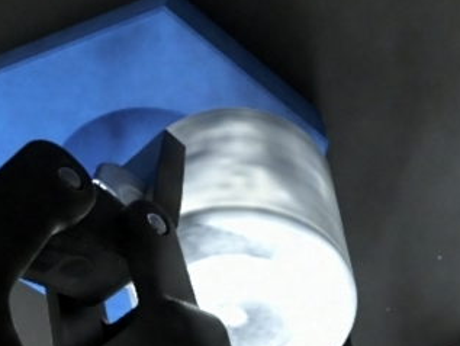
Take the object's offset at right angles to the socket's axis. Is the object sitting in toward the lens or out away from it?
in

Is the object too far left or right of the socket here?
right

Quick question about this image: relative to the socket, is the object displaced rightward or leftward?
It's displaced rightward.

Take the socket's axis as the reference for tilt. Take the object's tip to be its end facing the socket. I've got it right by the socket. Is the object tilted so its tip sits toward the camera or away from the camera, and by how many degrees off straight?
Tip toward the camera, 3°

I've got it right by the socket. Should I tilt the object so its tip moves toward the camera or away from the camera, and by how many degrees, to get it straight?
Tip away from the camera, 3°

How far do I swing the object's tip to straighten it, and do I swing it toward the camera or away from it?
3°, away from the camera
